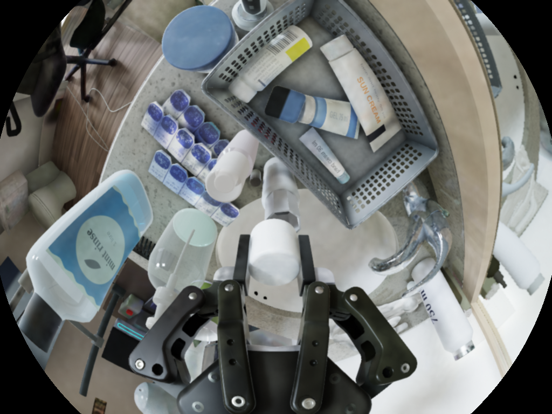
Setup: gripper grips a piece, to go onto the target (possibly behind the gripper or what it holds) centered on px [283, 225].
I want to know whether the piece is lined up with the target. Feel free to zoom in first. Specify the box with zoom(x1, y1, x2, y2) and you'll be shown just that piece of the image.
zoom(230, 180, 330, 280)
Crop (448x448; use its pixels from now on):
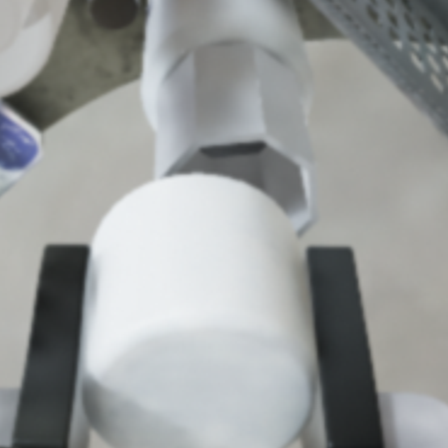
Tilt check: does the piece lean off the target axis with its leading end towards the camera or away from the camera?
away
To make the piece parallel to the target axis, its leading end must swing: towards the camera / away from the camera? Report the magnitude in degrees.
towards, 3.3°
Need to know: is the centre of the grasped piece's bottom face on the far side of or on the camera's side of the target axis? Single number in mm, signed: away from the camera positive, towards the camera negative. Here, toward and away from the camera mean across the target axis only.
5
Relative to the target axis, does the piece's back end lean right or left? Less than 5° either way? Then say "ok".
ok
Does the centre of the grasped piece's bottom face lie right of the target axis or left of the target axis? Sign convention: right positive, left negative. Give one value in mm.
-7
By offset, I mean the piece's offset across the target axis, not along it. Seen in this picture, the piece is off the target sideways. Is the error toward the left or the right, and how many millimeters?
Toward the left, 7 mm
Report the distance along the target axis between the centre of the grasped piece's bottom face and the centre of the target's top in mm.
7 mm
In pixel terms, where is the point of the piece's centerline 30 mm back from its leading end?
(199, 386)
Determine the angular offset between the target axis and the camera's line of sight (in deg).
37.5°
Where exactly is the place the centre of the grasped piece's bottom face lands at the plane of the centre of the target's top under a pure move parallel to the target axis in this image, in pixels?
(195, 230)
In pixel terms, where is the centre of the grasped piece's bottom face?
(195, 255)
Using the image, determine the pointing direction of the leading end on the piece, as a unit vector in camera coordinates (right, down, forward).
[-0.03, -0.48, 0.88]
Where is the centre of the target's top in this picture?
(237, 203)
